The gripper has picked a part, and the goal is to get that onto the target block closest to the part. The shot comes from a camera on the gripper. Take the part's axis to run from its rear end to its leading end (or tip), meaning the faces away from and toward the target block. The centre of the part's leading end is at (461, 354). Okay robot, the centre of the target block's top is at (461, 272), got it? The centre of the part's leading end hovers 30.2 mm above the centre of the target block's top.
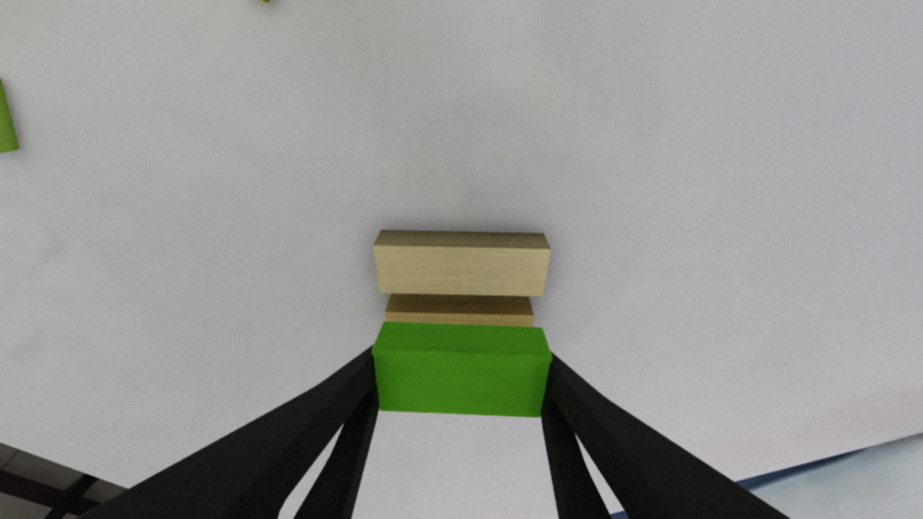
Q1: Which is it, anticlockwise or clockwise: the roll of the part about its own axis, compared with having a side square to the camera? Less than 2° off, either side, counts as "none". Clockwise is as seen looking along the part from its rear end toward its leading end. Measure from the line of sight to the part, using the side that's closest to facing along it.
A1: none
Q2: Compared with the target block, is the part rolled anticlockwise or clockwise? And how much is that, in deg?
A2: 0°
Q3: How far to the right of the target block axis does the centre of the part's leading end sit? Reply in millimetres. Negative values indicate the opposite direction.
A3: +1
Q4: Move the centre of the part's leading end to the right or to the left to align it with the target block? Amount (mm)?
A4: left, 1 mm
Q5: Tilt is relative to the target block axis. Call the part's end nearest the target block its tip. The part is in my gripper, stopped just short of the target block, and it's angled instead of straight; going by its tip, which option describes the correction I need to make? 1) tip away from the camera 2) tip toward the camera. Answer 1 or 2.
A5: 2
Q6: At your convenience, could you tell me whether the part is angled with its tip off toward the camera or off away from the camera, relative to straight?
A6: Away
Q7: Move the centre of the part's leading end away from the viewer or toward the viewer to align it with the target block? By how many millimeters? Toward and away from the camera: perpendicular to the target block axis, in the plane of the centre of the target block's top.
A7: toward, 16 mm
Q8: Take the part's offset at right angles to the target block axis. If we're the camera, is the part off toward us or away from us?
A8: away from us
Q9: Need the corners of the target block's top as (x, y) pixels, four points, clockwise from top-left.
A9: (371, 245), (552, 248), (543, 297), (379, 293)
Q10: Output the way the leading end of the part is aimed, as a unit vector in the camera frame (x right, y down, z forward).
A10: [0.03, -0.43, 0.90]
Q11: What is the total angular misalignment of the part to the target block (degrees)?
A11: 6°
